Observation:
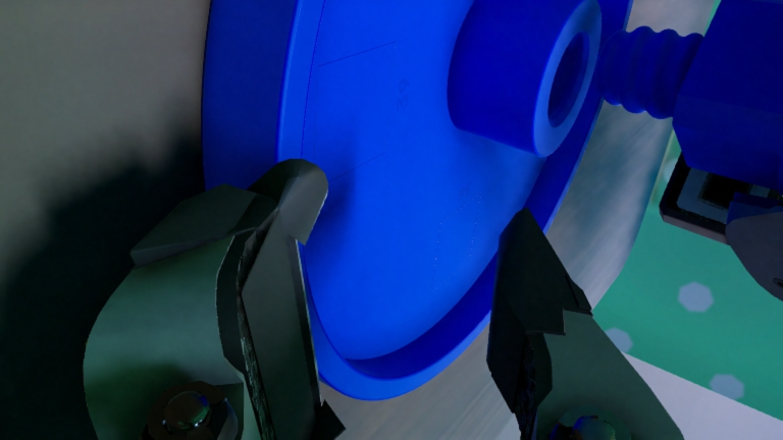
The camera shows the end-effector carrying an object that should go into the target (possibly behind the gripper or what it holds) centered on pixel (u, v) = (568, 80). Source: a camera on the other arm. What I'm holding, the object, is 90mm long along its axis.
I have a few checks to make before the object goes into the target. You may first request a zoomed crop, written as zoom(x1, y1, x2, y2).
zoom(443, 0, 783, 340)
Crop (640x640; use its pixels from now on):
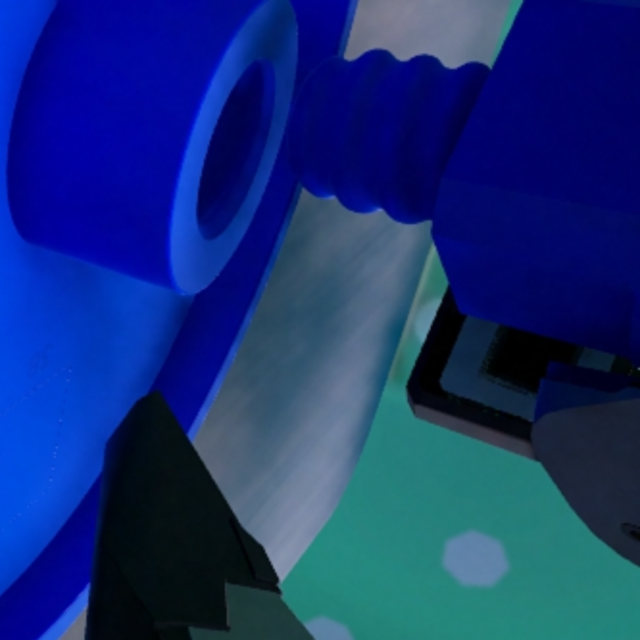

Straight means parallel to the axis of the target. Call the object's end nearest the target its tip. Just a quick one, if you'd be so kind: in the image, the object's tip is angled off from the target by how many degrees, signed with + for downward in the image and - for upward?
+3°

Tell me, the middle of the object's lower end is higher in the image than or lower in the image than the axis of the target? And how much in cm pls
higher, 0.69 cm

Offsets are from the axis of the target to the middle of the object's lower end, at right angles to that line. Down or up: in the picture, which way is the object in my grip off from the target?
up

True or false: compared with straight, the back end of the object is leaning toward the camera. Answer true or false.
true

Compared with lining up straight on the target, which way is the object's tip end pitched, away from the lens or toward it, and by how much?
Away from the lens, 9°

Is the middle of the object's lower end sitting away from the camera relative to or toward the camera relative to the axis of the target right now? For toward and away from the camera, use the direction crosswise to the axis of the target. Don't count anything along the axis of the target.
away

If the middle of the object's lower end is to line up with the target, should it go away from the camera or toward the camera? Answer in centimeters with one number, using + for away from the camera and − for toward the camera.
-0.40
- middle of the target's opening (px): (235, 151)
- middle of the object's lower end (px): (310, 118)
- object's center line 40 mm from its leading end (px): (615, 176)
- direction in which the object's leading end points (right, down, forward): [-0.75, -0.31, 0.58]
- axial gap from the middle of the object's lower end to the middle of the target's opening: 0.77 cm
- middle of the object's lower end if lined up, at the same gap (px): (287, 165)
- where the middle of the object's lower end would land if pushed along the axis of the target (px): (258, 105)
